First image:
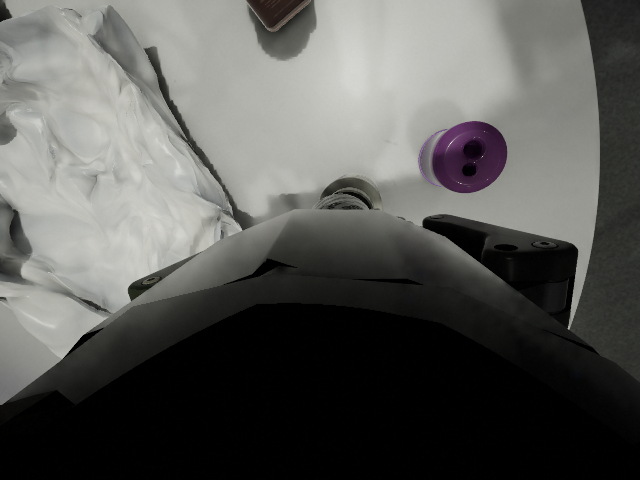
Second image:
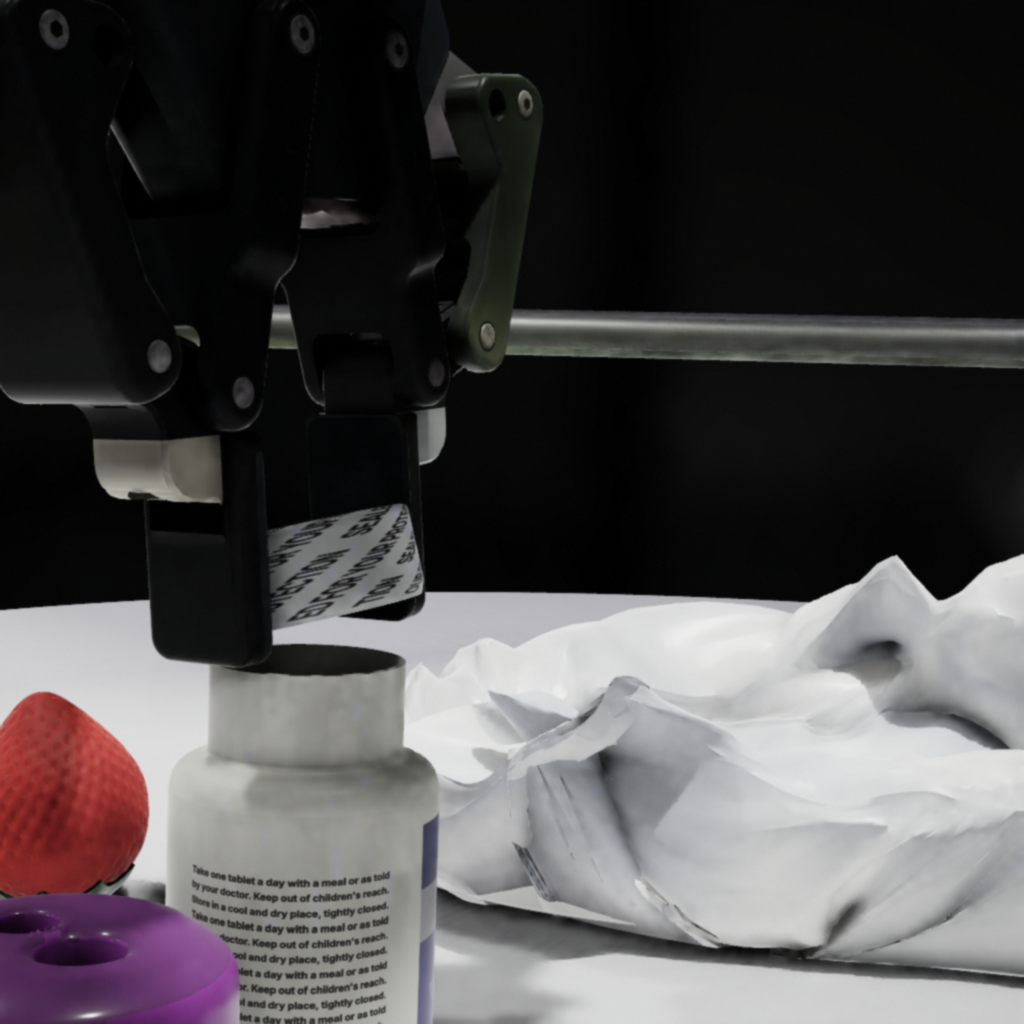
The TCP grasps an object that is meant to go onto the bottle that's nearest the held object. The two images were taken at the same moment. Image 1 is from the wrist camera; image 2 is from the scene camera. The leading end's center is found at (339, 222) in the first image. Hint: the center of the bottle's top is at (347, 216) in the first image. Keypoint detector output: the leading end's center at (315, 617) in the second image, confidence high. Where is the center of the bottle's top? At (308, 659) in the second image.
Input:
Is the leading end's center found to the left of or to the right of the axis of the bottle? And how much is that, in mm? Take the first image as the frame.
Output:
4 mm left
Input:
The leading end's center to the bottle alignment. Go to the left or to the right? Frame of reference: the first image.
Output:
right
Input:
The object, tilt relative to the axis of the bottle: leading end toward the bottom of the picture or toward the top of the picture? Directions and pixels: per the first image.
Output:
up
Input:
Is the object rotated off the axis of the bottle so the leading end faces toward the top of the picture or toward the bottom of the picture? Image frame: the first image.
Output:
up
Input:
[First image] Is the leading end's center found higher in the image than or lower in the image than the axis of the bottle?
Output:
lower
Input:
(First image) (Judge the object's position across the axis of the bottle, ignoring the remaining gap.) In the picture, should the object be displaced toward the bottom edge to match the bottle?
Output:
No
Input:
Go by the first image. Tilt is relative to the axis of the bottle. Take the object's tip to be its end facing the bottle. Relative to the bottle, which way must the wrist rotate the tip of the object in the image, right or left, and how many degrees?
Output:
Right, 5.8 degrees
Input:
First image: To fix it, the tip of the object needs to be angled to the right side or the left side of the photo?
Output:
It needs to be angled to the right side.
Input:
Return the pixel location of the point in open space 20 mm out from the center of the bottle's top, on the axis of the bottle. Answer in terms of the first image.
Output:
(345, 222)
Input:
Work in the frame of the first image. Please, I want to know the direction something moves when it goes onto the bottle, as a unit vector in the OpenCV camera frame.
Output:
[0.16, -0.27, 0.95]
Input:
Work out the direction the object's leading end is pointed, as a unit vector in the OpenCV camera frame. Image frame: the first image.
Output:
[0.05, -0.49, 0.87]
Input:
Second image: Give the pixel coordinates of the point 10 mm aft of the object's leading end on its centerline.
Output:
(303, 561)
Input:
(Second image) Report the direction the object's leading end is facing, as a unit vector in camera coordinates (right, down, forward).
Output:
[0.21, 0.98, 0.00]
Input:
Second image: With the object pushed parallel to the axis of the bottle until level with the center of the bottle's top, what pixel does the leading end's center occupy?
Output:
(314, 654)
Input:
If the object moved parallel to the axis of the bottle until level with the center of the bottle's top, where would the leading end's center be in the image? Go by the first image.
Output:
(340, 220)
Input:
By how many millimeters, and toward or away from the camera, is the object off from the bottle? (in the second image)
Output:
5 mm away from the camera.
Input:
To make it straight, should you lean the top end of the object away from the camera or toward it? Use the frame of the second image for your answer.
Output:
toward
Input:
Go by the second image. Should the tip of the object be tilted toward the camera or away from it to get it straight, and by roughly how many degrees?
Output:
Away from the camera, 5.9°
